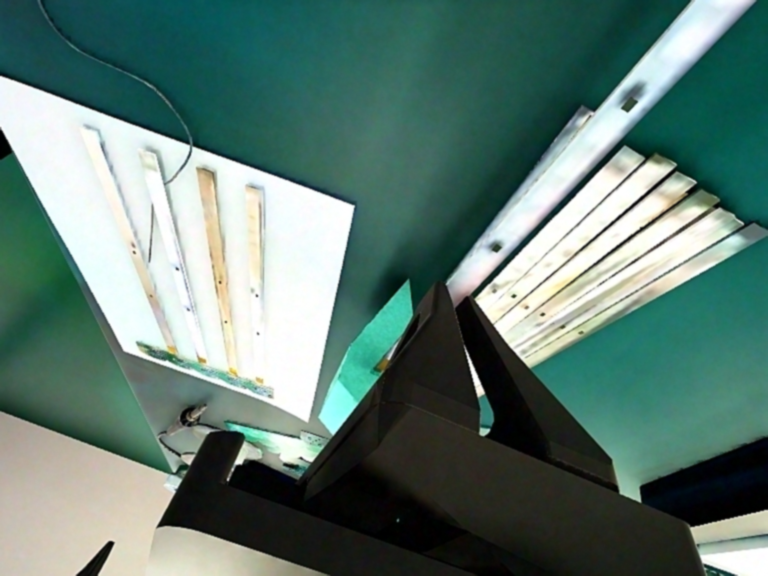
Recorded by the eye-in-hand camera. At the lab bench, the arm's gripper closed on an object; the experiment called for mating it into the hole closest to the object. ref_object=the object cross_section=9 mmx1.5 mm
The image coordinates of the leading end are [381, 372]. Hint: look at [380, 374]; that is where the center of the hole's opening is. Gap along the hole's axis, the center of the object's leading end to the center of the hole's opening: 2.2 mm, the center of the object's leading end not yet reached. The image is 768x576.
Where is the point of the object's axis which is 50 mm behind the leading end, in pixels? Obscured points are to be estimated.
[431, 318]
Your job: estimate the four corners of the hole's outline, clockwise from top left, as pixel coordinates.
[371, 368], [390, 376], [389, 380], [369, 373]
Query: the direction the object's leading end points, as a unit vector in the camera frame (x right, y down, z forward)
[-0.39, 0.56, 0.73]
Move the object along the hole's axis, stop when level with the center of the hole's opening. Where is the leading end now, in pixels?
[380, 374]
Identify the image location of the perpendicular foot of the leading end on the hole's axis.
[381, 372]
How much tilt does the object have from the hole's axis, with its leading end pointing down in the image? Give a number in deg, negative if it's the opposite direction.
1
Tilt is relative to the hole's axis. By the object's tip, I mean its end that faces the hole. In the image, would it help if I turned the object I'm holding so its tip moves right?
Yes
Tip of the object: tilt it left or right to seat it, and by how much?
Right by 6°
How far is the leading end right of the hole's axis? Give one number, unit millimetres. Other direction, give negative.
0.0
